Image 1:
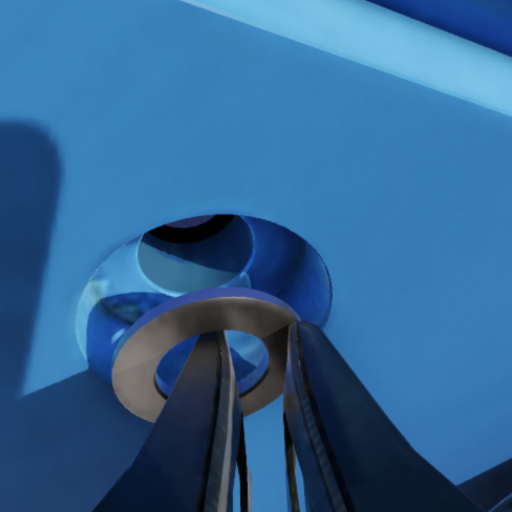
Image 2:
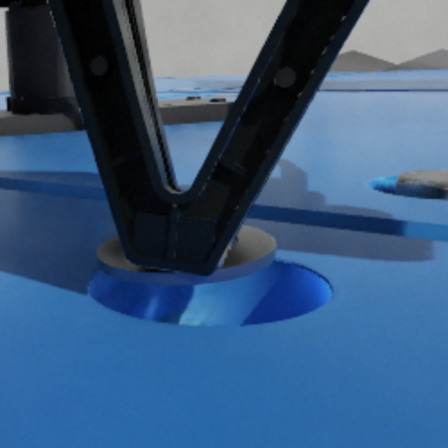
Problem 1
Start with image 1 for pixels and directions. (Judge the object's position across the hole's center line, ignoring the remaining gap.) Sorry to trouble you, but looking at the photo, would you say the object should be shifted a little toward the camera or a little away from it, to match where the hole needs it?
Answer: toward
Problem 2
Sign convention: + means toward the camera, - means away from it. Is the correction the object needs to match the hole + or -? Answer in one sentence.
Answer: The correction is +.
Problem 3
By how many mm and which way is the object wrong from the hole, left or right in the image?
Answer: 0.7 mm left
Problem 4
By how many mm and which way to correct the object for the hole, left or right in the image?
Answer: 0.7 mm right
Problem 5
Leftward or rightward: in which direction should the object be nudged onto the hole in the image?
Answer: Rightward
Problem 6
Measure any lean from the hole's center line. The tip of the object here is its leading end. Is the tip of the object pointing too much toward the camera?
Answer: Yes
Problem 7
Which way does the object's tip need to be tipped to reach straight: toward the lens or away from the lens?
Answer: Away from the lens, by 3.1°.
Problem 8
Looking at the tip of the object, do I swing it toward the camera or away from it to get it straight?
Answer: Away
